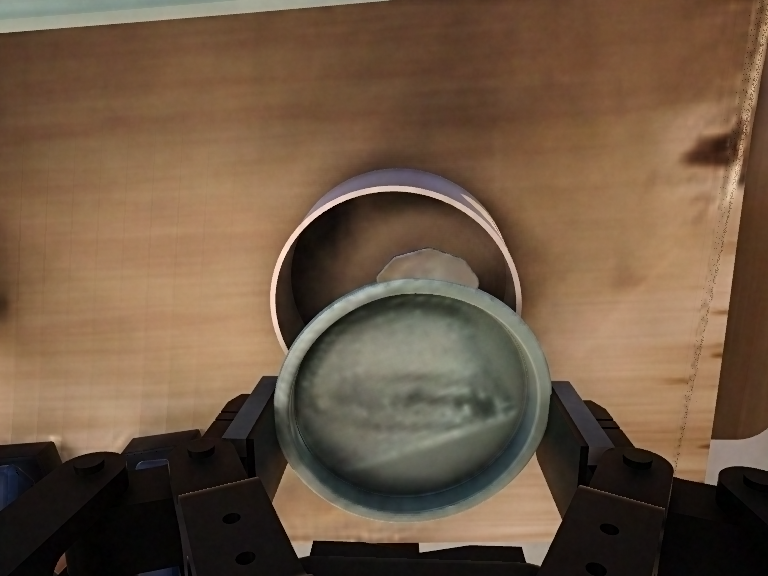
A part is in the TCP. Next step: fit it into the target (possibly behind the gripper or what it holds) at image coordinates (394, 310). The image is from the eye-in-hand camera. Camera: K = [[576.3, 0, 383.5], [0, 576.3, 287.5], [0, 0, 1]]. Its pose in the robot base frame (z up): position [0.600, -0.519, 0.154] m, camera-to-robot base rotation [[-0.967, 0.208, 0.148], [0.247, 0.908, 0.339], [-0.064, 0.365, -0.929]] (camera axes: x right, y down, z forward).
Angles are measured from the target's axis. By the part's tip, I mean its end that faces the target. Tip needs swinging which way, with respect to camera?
Toward the camera.
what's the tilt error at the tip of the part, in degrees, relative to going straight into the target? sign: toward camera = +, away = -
-1.9°
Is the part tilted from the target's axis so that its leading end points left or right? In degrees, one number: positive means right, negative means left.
-7.4
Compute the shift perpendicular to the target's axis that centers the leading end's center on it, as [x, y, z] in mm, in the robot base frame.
[-0.4, -20.0, 0.0]
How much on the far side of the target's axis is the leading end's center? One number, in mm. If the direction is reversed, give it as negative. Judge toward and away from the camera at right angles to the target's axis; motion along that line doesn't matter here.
19
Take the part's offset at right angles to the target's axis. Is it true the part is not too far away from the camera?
No
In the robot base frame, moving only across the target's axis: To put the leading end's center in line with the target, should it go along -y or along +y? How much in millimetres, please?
20 mm -y
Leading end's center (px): (410, 393)
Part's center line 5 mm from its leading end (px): (413, 403)
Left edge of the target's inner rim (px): (274, 301)
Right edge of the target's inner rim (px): (516, 319)
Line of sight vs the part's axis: 30.9°
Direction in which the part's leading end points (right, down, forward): [-0.07, -0.34, 0.94]
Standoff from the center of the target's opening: 6 mm
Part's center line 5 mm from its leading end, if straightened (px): (410, 404)
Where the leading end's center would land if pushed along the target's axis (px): (411, 380)
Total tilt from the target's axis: 7.6°
